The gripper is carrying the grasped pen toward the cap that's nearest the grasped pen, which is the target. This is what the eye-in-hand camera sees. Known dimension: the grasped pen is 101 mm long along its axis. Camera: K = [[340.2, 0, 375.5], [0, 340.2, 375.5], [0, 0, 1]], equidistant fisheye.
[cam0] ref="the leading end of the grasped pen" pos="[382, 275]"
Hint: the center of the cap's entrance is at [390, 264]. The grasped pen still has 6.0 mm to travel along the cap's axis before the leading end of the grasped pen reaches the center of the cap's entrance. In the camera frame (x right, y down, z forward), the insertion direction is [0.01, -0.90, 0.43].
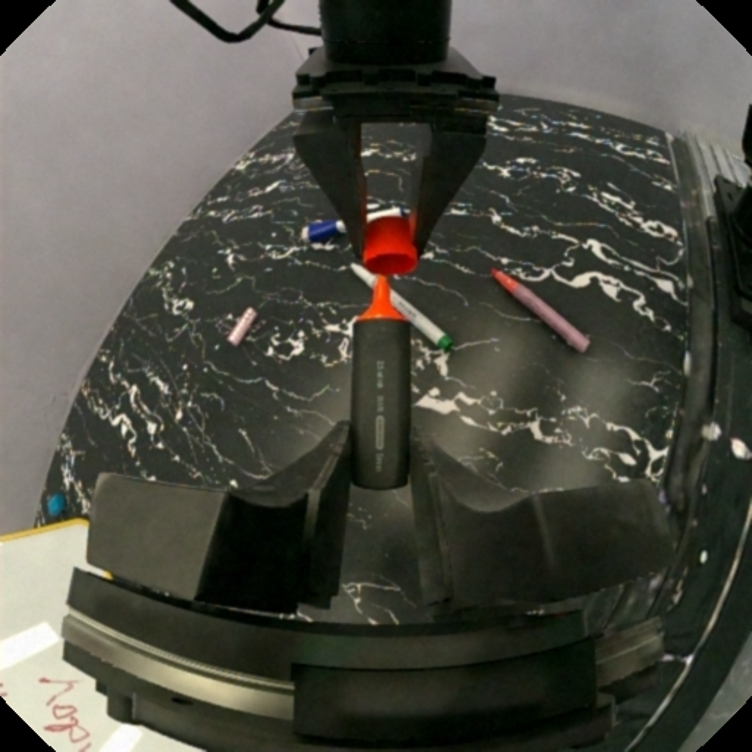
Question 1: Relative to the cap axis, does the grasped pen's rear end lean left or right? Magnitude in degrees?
Left, 1°
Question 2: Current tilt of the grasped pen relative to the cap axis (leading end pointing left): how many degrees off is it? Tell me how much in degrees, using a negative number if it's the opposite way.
-1
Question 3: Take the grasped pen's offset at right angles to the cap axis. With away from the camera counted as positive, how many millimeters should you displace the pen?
-2 mm
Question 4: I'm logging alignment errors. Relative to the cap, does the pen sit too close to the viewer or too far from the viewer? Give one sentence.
It sits too far from the viewer.
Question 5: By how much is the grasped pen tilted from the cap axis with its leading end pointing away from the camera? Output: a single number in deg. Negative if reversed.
-10
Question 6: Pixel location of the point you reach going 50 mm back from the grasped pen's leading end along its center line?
[381, 371]
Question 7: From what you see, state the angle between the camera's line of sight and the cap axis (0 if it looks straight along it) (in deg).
46°
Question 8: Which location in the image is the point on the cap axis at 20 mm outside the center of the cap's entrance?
[391, 294]
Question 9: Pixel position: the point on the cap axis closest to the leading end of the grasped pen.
[390, 273]
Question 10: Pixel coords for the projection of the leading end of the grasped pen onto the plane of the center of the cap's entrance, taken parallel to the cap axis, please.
[382, 267]
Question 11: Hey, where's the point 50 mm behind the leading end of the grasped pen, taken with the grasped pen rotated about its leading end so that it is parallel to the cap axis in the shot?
[382, 364]
